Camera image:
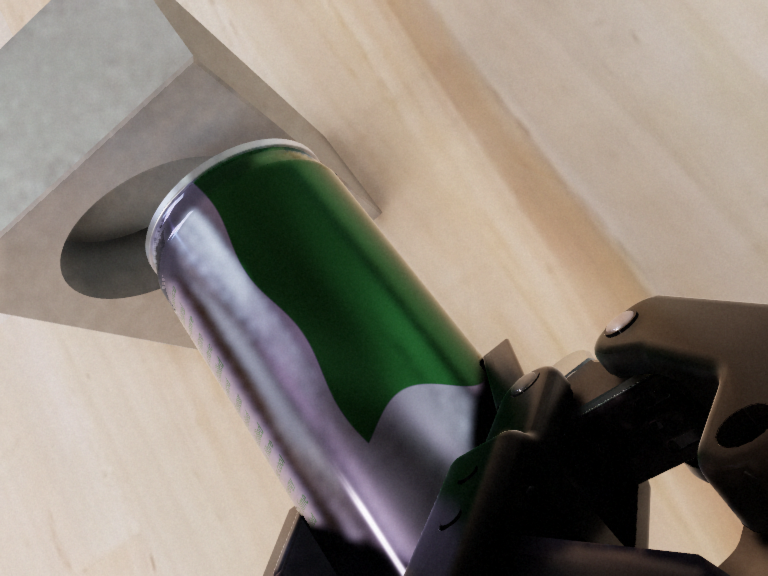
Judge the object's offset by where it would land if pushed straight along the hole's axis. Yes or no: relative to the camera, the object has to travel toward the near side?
No
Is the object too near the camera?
Yes
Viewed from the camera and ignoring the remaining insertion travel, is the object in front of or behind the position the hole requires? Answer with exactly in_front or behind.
in_front
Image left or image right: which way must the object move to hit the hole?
Image left
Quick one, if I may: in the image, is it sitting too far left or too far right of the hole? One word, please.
right
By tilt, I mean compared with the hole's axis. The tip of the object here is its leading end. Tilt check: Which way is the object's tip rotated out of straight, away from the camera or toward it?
The tip is rotated 4.1° away from the camera.
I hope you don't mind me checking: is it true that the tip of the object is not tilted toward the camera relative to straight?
Yes
